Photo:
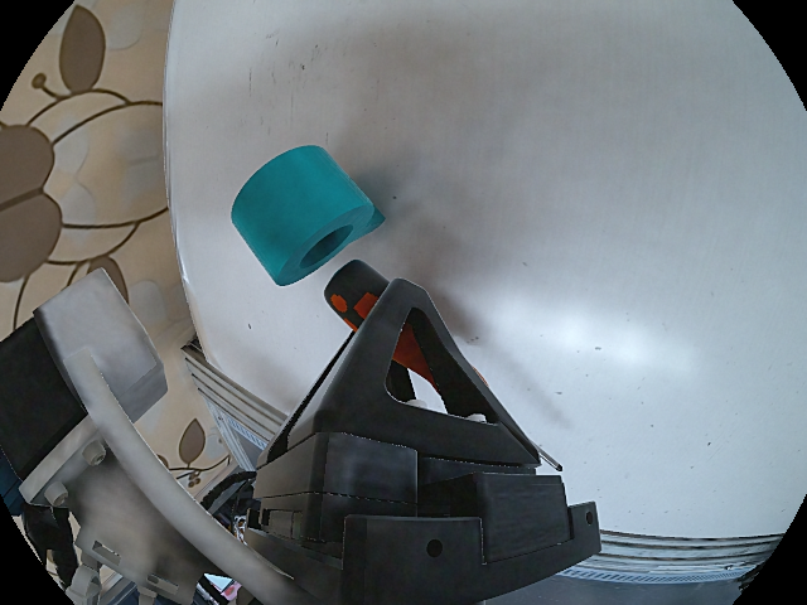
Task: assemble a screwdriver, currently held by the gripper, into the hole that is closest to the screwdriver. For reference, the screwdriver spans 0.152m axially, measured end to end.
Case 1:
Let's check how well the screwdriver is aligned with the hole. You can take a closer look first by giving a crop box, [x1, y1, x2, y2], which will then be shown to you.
[220, 140, 450, 370]
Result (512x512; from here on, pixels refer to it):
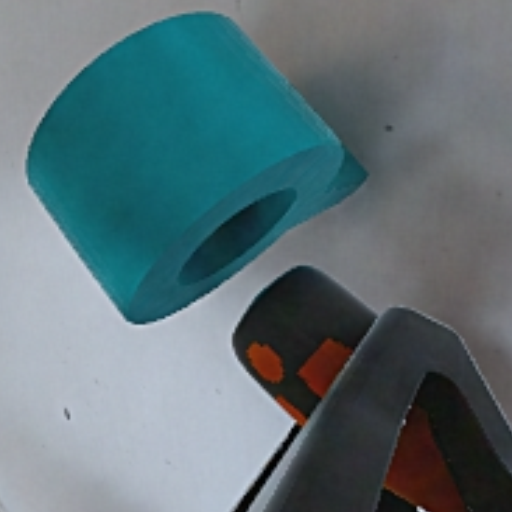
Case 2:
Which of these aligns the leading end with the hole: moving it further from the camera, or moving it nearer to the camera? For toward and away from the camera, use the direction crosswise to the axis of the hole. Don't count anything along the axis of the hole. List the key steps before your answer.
Leading end at [260, 296], hole at [238, 237]
Gap along the axis ≈ 8.5 mm
Pushed straight in, it lands at [231, 261]
Its miss has a component of 14.6 px further from the camera
Scale that way ≈ 1.29 px/mm
Offset = 14.6 / 1.29 = 11.3 mm
Answer: Nearer
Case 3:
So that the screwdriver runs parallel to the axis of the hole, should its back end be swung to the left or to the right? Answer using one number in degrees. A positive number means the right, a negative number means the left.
-8
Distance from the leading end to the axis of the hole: 11.8 mm
